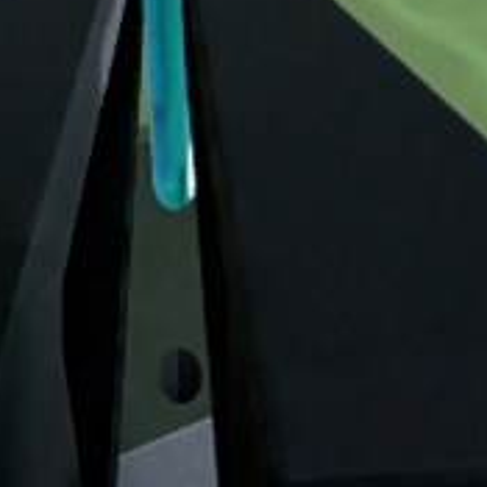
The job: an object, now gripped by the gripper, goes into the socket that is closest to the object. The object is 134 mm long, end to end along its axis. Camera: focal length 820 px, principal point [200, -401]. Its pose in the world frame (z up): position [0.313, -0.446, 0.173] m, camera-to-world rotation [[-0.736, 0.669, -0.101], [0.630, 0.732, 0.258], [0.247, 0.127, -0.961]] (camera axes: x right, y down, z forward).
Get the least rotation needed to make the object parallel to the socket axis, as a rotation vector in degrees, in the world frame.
[10, -8, -3]
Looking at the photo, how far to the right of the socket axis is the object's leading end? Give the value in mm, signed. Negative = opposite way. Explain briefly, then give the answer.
Leading end at [173, 189], socket at [180, 375]
Gap along the axis ≈ 32.7 mm
Pushed straight in, it lands at [178, 363]
Its miss has a component of 1.2 px to the left
Scale that way ≈ 6.03 px/mm
Offset = 1.2 / 6.03 = 0.2 mm
Final answer: -0.2
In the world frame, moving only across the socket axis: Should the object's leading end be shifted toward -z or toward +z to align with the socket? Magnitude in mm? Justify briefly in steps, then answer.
Move to the right ≈ 0.2 mm, along [-0.76, 0.62, 0.19]
Move further from the camera ≈ -1.8 mm, along [-0.15, 0.12, -0.98]
z: 0.2 × 0.19 + -1.8 × -0.98 = 1.8 mm
Final answer: 1.8 mm +z
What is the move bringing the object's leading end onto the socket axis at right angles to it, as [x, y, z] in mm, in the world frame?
[0.1, -0.1, 1.8]
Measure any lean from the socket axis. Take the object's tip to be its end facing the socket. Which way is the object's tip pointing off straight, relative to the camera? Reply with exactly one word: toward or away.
away
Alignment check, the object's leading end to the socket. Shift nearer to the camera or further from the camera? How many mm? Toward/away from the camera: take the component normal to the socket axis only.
1.8 mm nearer
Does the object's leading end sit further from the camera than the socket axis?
Yes
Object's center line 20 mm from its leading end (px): [170, 100]
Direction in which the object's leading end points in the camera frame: [0.02, 0.93, 0.36]
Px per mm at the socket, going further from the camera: 6.5
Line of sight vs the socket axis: 39 degrees
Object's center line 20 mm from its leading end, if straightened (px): [170, 76]
